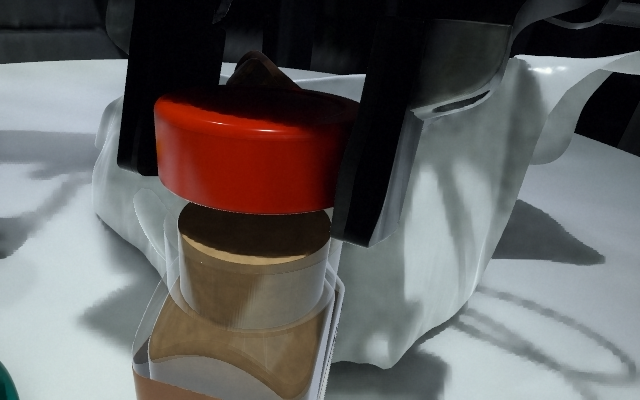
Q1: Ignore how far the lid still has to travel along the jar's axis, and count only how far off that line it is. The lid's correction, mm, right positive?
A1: -1.4 mm

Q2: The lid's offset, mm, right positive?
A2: 1.4 mm

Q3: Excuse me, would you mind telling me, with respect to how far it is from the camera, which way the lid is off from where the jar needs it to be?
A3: Too far from the camera

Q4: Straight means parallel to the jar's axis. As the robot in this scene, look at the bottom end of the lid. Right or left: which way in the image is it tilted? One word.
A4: right

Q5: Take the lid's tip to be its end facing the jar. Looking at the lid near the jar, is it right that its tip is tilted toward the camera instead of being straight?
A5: Yes
